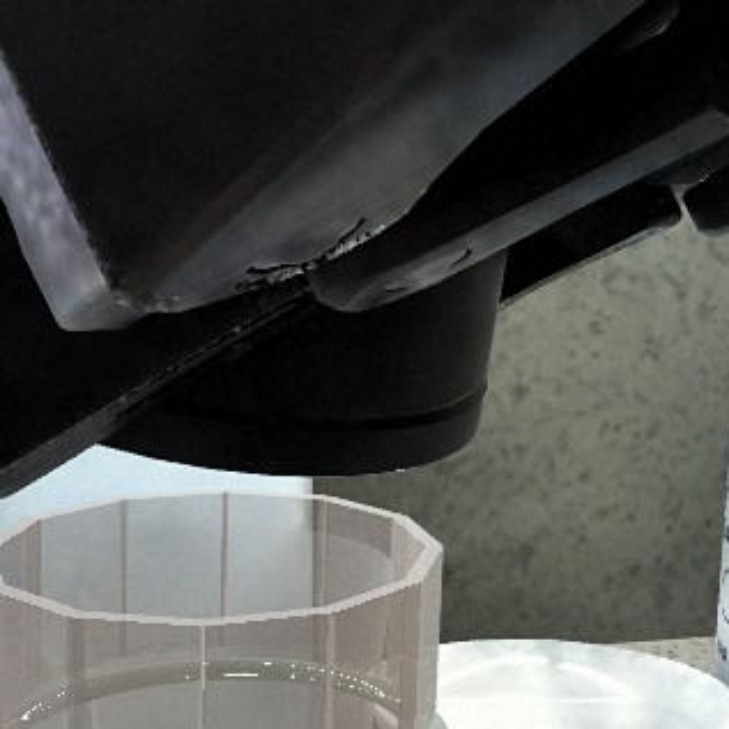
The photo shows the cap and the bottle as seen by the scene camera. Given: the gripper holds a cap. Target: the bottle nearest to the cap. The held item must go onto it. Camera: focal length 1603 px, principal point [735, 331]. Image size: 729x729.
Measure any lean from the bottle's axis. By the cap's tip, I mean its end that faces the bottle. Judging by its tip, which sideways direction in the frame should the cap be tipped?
Right

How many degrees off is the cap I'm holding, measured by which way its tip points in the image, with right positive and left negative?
-9°

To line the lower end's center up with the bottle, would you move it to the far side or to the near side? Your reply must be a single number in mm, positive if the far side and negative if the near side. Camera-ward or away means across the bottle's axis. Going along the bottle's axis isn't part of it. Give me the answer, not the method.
-0.6

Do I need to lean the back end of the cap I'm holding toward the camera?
No.

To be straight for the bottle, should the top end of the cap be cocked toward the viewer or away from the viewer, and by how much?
Away from the viewer, 8°

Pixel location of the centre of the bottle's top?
[216, 548]

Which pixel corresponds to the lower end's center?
[222, 373]

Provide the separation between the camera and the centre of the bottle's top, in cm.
13.6 cm

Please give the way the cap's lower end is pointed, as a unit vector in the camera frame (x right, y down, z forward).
[-0.25, 0.94, 0.24]

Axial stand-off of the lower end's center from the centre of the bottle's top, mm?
14.1 mm

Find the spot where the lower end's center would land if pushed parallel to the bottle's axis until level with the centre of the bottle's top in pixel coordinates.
[218, 546]
